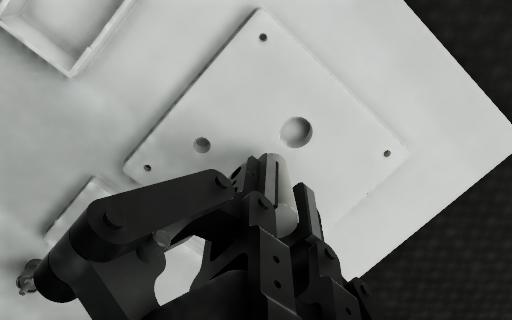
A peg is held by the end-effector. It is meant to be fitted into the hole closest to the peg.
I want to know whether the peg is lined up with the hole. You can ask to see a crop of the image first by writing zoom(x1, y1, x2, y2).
zoom(170, 50, 330, 210)
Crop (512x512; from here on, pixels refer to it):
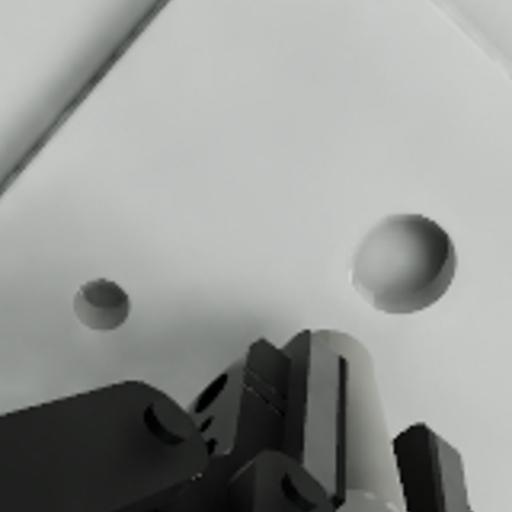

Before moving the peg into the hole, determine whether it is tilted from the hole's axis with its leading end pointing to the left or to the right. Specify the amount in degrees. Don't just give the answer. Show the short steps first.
Leading end at (324, 375)
30 mm back along its center line: (337, 471)
If it were straight, that would be at (341, 470)
The difference has a component of 3.6 px to the left
At about 7.37 px/mm, that's 3.6 / 7.37 = 0.5 mm
Its back end leans asin(0.5 / 30) = 1° that way, so its leading end points to the right
Final answer: Right, 1 degree

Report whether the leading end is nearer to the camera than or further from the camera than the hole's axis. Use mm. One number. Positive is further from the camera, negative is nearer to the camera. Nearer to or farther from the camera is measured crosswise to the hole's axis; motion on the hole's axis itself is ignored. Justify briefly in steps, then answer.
Leading end at (324, 375), hole at (402, 265)
Gap along the axis ≈ 13.6 mm
Pushed straight in, it lands at (318, 340)
Its miss has a component of 51.3 px further from the camera
Scale that way ≈ 5.63 px/mm
Offset = 51.3 / 5.63 = 9.1 mm
Final answer: 9.1

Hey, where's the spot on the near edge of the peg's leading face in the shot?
(311, 330)

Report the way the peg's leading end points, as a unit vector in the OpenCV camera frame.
[-0.03, -0.42, 0.91]
